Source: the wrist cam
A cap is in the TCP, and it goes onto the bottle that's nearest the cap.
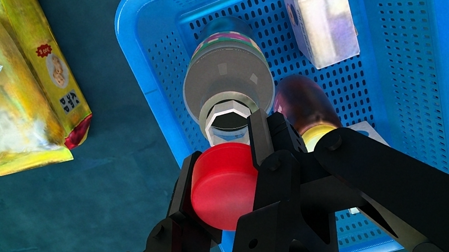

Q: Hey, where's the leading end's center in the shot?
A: x=232, y=175
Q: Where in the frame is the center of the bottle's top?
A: x=230, y=132
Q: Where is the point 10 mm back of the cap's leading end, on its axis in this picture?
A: x=232, y=192
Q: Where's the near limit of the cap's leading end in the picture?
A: x=231, y=141
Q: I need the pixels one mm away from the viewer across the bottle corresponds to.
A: 1.8
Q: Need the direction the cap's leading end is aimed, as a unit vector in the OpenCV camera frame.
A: [0.03, -0.51, 0.86]
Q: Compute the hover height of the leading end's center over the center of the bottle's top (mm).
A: 42.4 mm
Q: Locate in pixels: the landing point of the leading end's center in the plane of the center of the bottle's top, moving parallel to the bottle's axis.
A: x=230, y=129
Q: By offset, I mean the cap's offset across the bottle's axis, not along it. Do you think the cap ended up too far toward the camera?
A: Yes
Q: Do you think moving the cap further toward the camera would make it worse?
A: Yes
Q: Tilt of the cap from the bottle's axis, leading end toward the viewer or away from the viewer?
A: toward
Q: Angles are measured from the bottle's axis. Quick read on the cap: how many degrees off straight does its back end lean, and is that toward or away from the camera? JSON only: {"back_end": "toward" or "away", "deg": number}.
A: {"back_end": "away", "deg": 6.4}
